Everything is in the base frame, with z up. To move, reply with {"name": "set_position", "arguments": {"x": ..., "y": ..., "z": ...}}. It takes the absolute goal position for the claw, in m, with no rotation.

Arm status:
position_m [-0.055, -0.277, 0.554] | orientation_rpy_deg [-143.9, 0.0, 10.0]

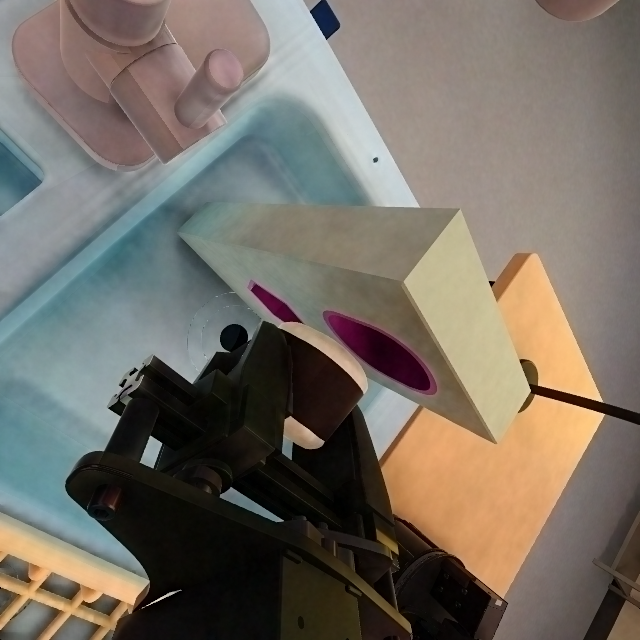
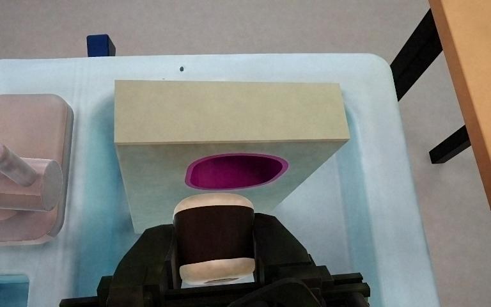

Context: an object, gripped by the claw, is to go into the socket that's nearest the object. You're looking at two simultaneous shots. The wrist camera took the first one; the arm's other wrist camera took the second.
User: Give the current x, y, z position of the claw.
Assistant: [-0.055, -0.277, 0.554]
